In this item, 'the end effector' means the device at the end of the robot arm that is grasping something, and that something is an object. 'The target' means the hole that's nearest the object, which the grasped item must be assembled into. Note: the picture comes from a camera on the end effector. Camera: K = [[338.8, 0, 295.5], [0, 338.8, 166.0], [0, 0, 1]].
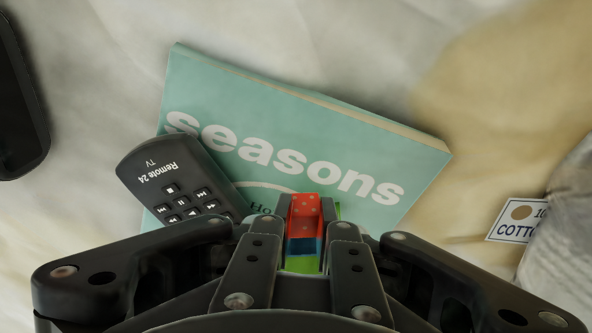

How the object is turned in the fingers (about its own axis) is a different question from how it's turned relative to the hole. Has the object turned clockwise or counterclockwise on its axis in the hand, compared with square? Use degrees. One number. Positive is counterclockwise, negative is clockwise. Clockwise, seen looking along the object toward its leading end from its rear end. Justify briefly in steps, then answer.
Across its leading end, its midline runs from (286, 226) to (318, 225)
Square in the fingers, that would run from (286, 224) to (318, 227)
So it's rolled about 9° counterclockwise
So: +9
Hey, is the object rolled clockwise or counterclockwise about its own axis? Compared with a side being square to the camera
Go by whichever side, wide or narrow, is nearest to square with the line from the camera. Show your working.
Across its leading end, its midline runs from (286, 226) to (318, 225)
Square to the camera, that would run from (286, 224) to (318, 227)
So it's rolled about 9° counterclockwise
So: Counterclockwise
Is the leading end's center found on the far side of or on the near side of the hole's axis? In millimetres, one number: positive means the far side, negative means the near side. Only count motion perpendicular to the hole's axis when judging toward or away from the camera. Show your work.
Leading end at (302, 226), hole at (304, 237)
Gap along the axis ≈ 7.5 mm
Pushed straight in, it lands at (304, 232)
Its miss has a component of 4.7 px to the far side
Scale that way ≈ 1.74 px/mm
Offset = 4.7 / 1.74 = 2.7 mm
So: +2.7
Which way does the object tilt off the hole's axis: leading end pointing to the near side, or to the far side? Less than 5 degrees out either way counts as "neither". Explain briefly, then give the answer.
Leading end at (302, 226)
10 mm back along its center line: (303, 212)
If it were straight, that would be at (299, 216)
The difference has a component of 2.8 px to the far side
At about 1.79 px/mm, that's 2.8 / 1.79 = 1.6 mm
Its rear end leans asin(1.6 / 10) = 9° that way, so its leading end points to the near side
So: Near side
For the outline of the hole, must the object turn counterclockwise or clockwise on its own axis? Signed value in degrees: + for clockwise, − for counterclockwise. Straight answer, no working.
+7
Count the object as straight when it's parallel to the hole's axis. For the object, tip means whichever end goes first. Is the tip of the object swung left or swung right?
It's swung left.
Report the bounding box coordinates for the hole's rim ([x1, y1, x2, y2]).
[286, 220, 322, 255]
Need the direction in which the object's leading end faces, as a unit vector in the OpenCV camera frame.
[-0.04, 0.77, 0.63]
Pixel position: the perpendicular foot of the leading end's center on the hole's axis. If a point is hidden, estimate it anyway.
(302, 231)
